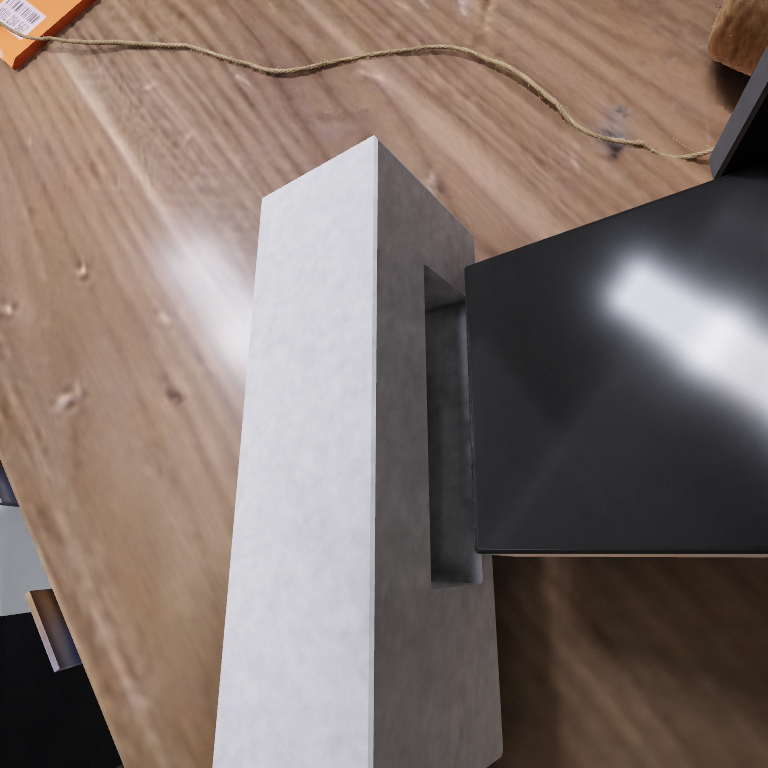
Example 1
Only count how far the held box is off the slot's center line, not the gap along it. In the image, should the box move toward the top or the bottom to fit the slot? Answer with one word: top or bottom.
bottom

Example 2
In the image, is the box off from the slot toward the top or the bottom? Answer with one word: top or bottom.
top

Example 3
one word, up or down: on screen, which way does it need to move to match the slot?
down

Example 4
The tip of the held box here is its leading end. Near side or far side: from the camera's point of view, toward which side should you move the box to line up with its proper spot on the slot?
Near side

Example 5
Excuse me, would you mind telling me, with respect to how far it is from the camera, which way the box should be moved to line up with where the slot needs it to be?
Nearer the camera

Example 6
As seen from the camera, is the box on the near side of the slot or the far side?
far

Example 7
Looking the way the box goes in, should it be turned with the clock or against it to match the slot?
Against it

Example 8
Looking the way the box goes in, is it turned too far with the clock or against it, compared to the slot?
With it

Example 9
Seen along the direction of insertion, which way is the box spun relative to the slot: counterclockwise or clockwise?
It's spun clockwise.
